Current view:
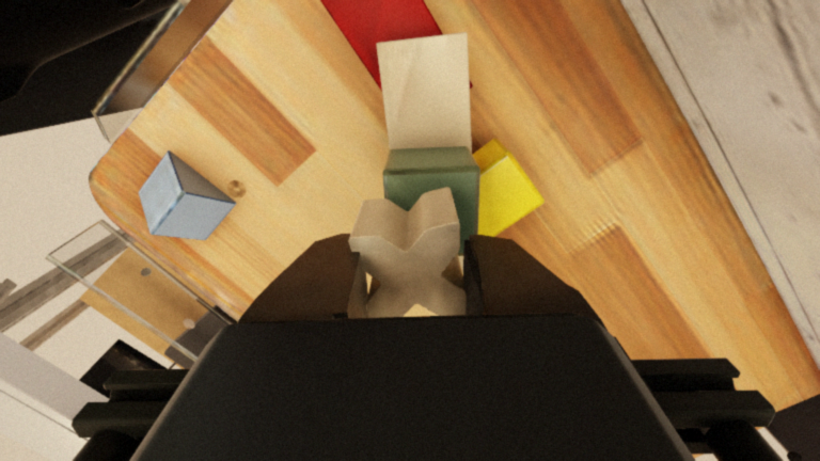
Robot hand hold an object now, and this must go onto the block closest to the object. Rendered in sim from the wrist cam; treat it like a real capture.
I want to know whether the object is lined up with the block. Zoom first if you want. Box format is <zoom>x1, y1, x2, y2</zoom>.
<zoom>280, 100, 520, 340</zoom>
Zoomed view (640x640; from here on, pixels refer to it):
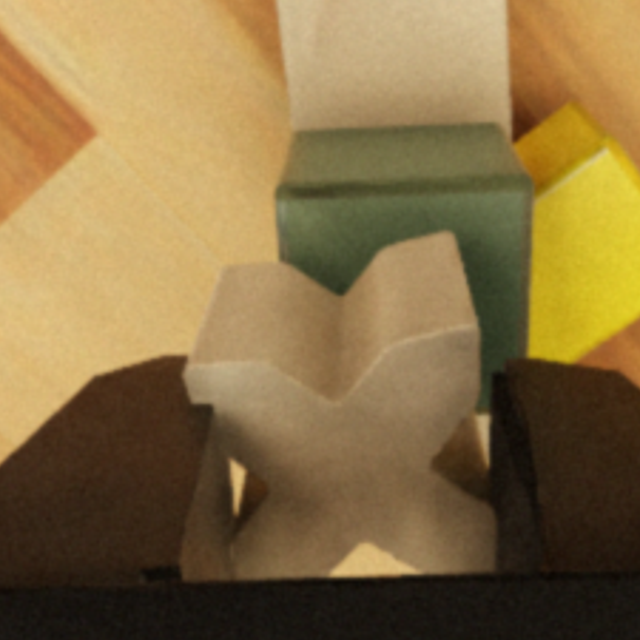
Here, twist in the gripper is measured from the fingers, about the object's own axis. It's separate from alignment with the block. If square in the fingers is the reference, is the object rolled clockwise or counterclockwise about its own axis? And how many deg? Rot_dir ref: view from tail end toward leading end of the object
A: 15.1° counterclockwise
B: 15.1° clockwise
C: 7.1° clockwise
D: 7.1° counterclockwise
D
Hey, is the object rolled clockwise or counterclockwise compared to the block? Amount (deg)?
6.7° counterclockwise
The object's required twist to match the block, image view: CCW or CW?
CW
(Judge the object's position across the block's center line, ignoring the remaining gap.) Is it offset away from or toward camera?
Away
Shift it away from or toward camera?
Toward
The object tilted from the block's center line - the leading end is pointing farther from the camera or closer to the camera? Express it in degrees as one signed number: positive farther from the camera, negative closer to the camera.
0.2
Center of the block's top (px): [406, 308]
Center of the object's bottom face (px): [353, 355]
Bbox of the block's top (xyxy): [271, 176, 537, 426]
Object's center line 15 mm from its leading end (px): [352, 423]
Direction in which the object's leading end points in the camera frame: [0.01, -0.42, 0.91]
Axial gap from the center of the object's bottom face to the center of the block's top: 9.8 mm
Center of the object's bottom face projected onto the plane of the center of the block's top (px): [353, 319]
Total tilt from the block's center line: 0.5°
